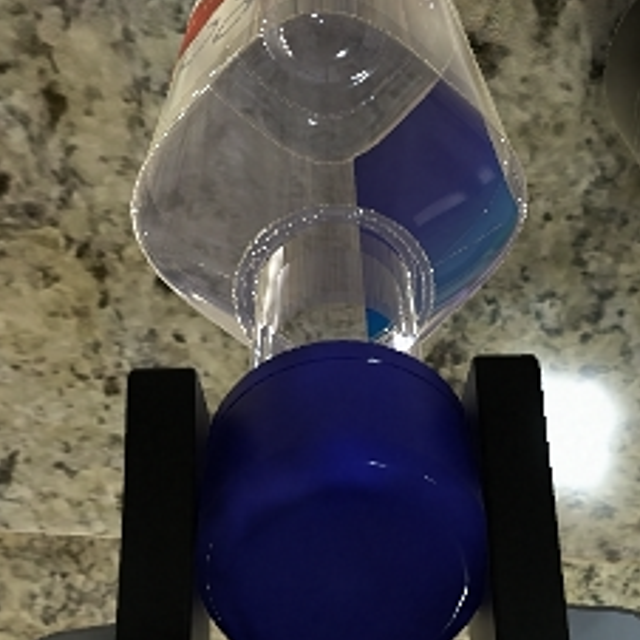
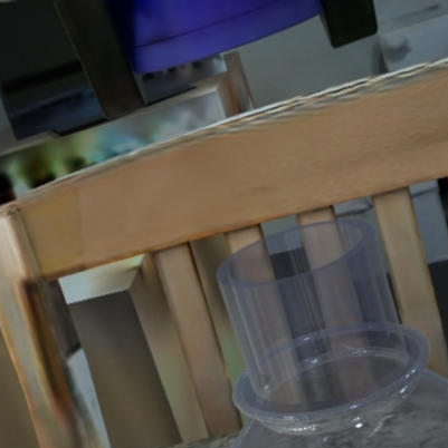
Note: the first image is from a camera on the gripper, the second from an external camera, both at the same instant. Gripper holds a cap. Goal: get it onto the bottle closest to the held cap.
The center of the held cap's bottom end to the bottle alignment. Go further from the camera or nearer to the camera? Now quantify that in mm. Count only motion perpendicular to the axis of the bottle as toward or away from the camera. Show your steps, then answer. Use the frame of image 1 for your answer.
Image 1: leading end at [340, 454], bottle at [337, 366]
Image 2: leading end at [229, 39], bottle at [293, 252]
Let g be the gap along the axis, d the offset away from image 1's camera, and s the offset to the right in image 1
s ≈ 0.0 mm
In image 1 it looks 10.3 mm out along the axis: 0.55 g + 0.84 d = 10.3
In image 2 it looks 34.3 mm out along the axis: 0.95 g - 0.31 d = 34.3
Solving: g = 33.0 mm, d = -9.4 mm
So: Further, 9.4 mm
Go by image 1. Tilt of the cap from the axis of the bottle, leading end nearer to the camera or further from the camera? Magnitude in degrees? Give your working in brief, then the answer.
Leading end at [340, 454]
20 mm back along its center line: [345, 569]
If it were straight, that would be at [345, 575]
The difference has a component of 6.0 px nearer to the camera
At about 7.41 px/mm, that's 6.0 / 7.41 = 0.8 mm
Its rear end leans asin(0.8 / 20) = 2° that way, so its leading end points further from the camera
So: Further, 2°
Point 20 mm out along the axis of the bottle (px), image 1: [340, 450]
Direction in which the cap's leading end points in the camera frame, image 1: [-0.07, -0.43, 0.90]
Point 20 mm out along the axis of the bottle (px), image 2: [257, 131]
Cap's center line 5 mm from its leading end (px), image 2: [220, 8]
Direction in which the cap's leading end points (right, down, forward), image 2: [0.32, 0.90, 0.28]
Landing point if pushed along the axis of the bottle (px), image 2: [288, 234]
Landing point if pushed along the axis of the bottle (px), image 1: [335, 310]
